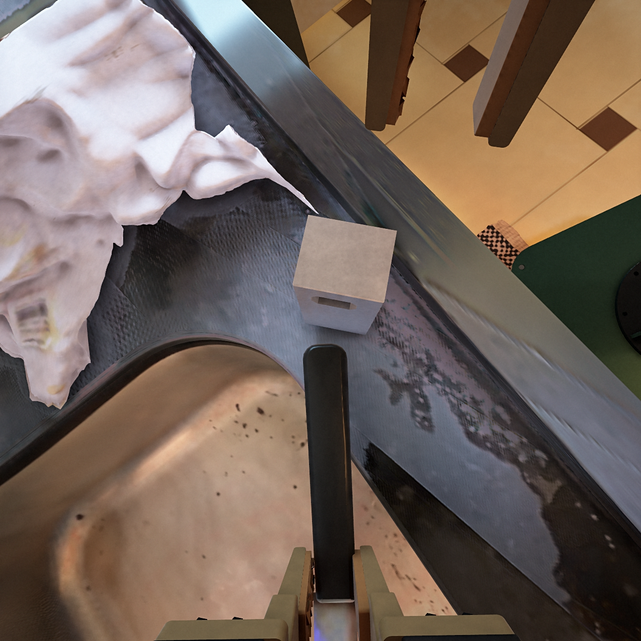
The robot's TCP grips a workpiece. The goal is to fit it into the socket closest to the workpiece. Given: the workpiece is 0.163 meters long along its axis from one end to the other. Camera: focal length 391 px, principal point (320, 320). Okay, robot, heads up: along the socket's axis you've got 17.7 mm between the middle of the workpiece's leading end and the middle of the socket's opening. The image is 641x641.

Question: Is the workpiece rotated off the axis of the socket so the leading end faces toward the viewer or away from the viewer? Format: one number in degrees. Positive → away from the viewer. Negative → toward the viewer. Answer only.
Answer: 4

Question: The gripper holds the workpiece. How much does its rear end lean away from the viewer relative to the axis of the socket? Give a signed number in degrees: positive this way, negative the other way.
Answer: -4

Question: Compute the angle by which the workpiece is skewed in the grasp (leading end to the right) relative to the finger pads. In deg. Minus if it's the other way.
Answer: -1

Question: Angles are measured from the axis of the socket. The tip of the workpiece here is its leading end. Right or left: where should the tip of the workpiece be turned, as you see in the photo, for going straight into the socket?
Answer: right

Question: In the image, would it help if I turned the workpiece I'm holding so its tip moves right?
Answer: Yes

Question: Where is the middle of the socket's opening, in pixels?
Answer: (333, 303)

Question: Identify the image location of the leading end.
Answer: (323, 344)

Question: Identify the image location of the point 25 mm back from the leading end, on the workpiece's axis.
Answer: (326, 407)

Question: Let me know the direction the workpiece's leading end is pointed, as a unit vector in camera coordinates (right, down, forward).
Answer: [-0.04, -0.97, 0.26]

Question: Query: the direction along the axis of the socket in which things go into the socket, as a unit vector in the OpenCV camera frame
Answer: [0.20, -0.96, 0.19]

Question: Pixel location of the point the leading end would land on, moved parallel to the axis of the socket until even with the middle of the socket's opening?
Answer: (332, 303)
